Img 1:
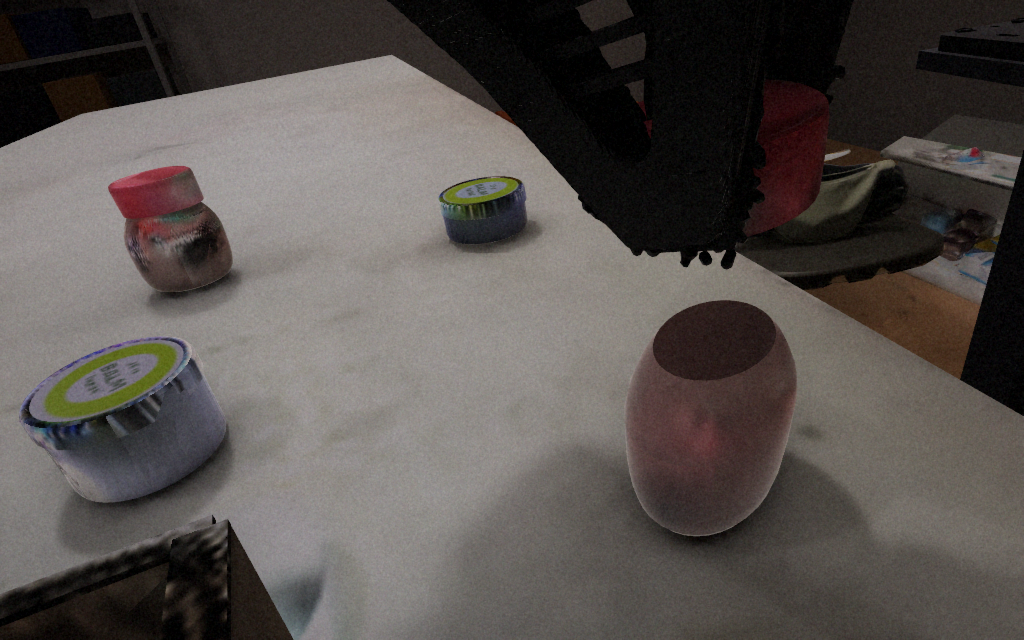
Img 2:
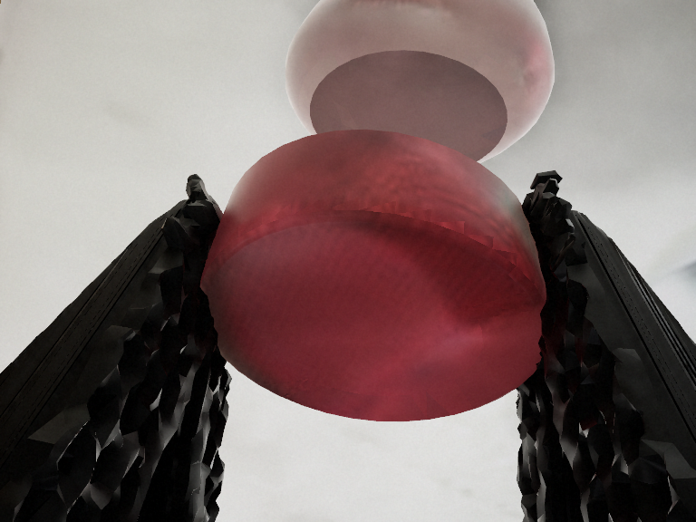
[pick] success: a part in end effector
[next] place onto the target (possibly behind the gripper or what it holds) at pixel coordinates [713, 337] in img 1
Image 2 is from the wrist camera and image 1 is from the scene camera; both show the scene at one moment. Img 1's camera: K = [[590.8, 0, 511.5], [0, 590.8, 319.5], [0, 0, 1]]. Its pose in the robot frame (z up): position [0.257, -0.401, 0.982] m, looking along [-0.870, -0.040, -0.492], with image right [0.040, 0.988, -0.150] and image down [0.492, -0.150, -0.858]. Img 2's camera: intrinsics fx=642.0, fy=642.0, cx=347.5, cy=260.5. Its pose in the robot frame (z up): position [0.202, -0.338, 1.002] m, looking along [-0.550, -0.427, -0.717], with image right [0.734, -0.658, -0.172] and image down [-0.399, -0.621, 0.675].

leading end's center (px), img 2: (376, 244)
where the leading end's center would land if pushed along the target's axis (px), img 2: (403, 121)
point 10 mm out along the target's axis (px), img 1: (714, 288)
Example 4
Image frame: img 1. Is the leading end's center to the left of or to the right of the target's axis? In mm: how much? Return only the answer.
left, 0.3 mm
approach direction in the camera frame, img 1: [0.15, 0.86, 0.49]
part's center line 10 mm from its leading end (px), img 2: (370, 308)
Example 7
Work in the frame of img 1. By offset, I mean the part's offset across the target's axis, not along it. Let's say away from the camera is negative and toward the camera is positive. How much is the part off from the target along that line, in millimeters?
-0.7 mm
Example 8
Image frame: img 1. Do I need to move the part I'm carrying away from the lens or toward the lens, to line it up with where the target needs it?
I need to move it toward the lens.
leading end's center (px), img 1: (713, 194)
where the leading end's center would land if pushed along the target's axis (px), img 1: (711, 335)
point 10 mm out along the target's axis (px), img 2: (398, 157)
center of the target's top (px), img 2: (406, 118)
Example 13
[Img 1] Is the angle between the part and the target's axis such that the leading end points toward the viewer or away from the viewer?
away
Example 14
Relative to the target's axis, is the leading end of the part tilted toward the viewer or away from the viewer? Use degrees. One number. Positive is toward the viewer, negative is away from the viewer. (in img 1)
-4
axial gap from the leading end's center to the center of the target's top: 26.7 mm
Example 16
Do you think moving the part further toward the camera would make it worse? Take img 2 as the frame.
No
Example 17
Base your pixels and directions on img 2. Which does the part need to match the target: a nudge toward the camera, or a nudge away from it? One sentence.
It needs a nudge toward the camera.
